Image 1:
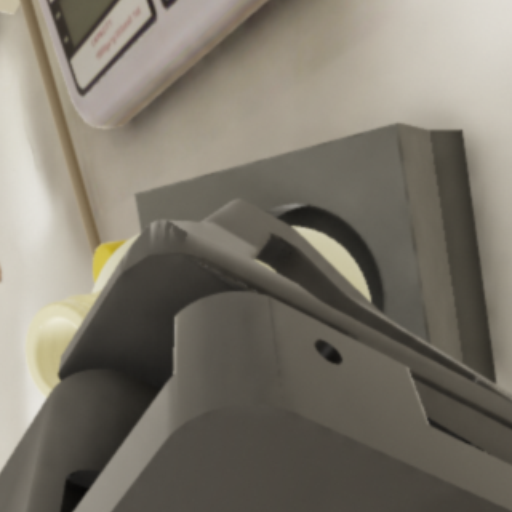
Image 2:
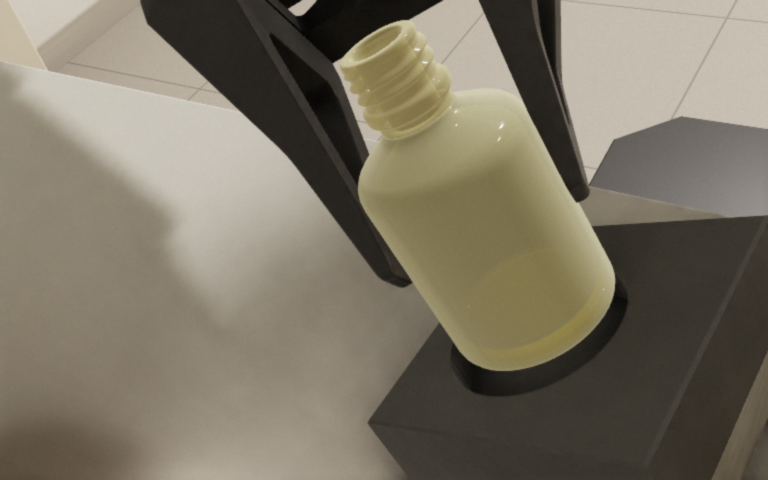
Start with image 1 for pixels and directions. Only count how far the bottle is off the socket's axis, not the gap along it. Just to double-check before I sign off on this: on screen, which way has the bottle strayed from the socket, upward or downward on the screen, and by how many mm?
Downward, 3 mm
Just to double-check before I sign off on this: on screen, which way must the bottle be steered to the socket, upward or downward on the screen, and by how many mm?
Upward, 3 mm
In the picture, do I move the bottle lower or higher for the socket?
Move it higher in the picture.
